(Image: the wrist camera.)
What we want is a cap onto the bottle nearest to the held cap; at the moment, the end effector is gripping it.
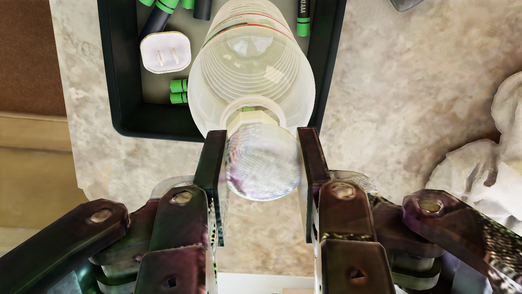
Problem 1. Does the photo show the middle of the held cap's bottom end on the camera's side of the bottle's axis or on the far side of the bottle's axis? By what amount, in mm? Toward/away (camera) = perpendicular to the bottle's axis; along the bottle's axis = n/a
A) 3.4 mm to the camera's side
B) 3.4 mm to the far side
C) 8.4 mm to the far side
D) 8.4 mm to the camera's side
A

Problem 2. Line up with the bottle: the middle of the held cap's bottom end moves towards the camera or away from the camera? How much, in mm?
Away, 3.4 mm

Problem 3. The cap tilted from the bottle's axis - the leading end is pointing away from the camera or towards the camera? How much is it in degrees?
Towards, 10 degrees

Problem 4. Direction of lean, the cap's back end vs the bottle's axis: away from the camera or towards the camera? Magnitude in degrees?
Away, 10 degrees

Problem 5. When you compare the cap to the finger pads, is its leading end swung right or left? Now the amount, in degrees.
0 degrees
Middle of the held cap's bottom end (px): [262, 154]
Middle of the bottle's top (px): [253, 143]
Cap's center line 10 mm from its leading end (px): [262, 174]
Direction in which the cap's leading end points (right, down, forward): [-0.01, -0.63, 0.78]
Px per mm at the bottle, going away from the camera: 2.3
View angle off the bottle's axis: 29 degrees
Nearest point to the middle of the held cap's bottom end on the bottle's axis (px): [254, 163]
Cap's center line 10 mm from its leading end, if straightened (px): [263, 170]
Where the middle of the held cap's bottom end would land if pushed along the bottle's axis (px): [260, 134]
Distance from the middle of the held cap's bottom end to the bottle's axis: 4.4 mm
